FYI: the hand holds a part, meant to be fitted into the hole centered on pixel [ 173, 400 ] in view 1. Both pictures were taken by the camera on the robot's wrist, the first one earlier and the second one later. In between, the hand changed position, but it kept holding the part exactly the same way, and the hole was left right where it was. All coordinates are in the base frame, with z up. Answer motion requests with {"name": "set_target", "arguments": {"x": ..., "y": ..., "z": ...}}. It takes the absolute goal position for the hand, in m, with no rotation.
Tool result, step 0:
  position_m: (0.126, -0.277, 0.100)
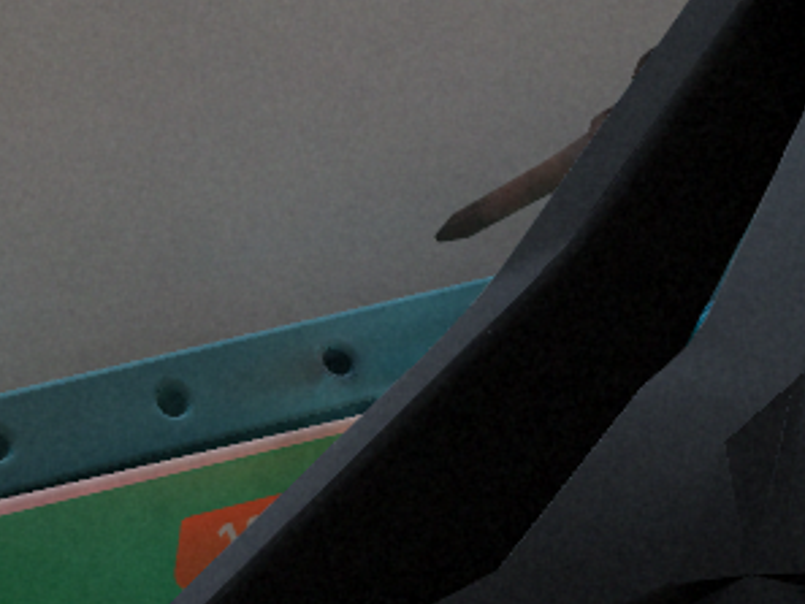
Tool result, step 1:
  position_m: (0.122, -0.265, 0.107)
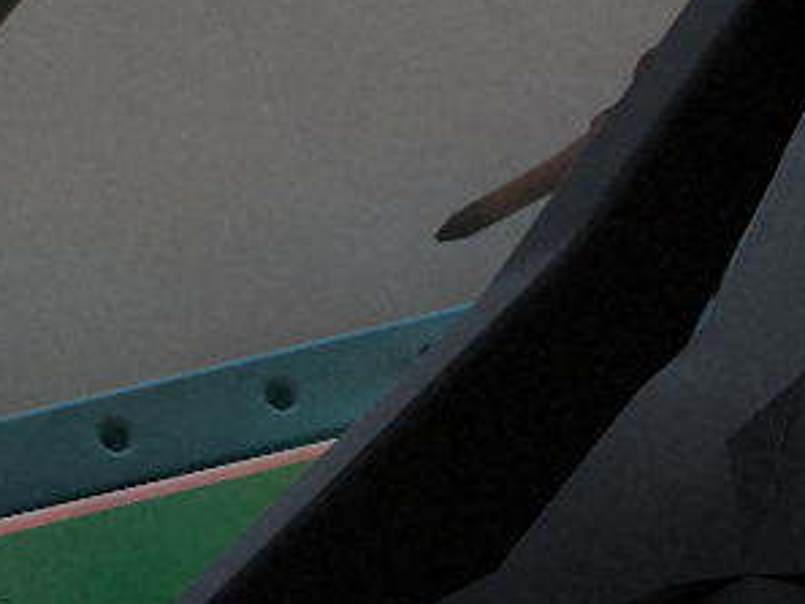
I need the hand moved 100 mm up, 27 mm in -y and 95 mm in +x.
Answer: {"name": "set_target", "arguments": {"x": 0.217, "y": -0.292, "z": 0.207}}

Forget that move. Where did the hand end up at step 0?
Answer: (0.126, -0.277, 0.100)
